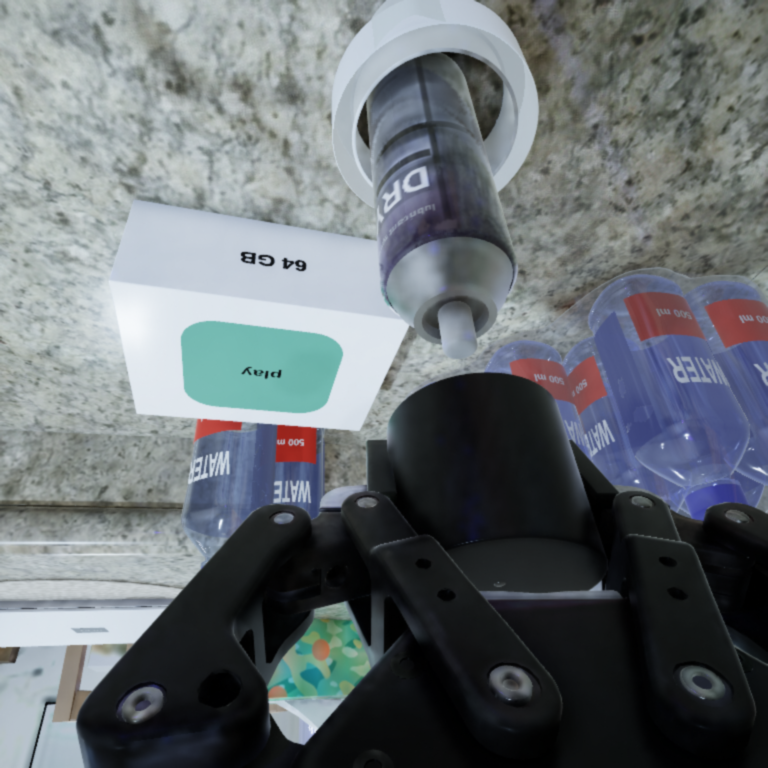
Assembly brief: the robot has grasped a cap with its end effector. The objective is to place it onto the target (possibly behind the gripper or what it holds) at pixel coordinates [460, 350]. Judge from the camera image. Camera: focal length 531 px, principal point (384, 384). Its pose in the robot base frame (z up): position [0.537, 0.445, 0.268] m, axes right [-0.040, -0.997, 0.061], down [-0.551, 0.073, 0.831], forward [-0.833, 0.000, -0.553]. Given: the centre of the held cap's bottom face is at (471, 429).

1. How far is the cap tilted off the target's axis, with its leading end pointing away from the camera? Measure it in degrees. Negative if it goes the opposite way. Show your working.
If it were straight, the cap would be seen about 62° from end-on
It's seen about 55° from end-on
Its rear end leans 62 - 55 = 7° closer to the camera, so its leading end points farther from the camera
Final answer: 7
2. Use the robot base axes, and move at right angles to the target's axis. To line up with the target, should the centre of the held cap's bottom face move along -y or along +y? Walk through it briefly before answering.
Move right ≈ 0.9 mm, along [0.18, -0.98, 0.00]
Move farther from the camera ≈ 4.9 mm, along [-0.98, -0.18, 0.00]
y: 0.9 × -0.98 + 4.9 × -0.18 = -1.8 mm
Final answer: -y
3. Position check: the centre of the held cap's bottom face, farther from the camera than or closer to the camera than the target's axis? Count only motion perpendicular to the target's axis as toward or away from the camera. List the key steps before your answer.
Leading end at (471, 429), target at (460, 350)
Gap along the axis ≈ 33.2 mm
Pushed straight on, it lands at (456, 342)
Its miss has a component of 8.6 px closer to the camera
Scale that way ≈ 1.76 px/mm
Offset = 8.6 / 1.76 = 4.9 mm
Final answer: Closer
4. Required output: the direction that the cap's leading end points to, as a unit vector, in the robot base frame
[-0.13, -0.02, -0.99]
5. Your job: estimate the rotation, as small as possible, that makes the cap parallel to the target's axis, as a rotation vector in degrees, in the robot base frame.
[1, -8, 0]
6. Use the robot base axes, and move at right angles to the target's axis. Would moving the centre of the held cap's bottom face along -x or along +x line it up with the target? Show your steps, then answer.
Move right ≈ 0.9 mm, along [0.18, -0.98, 0.00]
Move farther from the camera ≈ 4.9 mm, along [-0.98, -0.18, 0.00]
x: 0.9 × 0.18 + 4.9 × -0.98 = -4.6 mm
Final answer: -x
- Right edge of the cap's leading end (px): (559, 415)
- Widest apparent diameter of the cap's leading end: 174 px
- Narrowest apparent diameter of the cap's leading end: 100 px
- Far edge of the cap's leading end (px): (479, 473)
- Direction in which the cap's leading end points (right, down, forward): [-0.04, -0.75, 0.66]
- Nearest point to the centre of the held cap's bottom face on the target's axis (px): (476, 436)
